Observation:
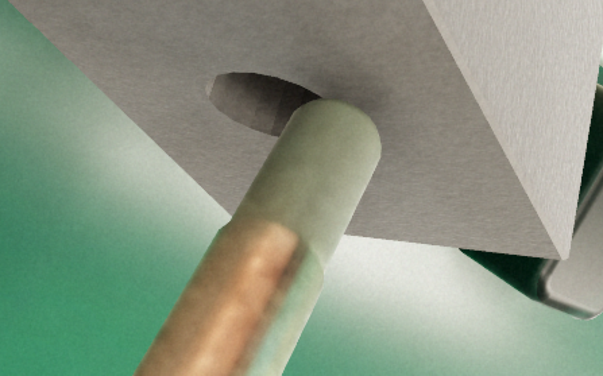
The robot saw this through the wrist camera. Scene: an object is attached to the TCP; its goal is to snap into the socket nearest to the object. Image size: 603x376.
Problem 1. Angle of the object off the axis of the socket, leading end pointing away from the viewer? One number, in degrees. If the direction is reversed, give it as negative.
19
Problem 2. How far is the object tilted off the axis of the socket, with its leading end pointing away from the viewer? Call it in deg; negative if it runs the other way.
19
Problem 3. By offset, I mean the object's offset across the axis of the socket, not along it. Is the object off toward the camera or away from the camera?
toward the camera
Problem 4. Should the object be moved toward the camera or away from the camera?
away from the camera
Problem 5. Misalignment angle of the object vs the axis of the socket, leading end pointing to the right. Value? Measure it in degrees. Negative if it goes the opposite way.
10
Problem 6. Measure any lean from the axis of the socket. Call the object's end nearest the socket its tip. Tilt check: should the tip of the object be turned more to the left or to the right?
left
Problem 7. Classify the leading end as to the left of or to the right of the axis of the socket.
right
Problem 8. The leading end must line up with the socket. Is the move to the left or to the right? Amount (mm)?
left, 7 mm
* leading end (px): (339, 129)
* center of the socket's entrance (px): (273, 107)
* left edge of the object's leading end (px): (295, 110)
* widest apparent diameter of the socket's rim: 141 px
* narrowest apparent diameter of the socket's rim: 57 px
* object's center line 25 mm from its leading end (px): (237, 320)
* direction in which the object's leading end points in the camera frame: [0.41, -0.60, 0.68]
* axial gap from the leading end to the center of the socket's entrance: 4 mm
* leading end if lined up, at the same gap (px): (262, 143)
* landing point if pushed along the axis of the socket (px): (350, 91)
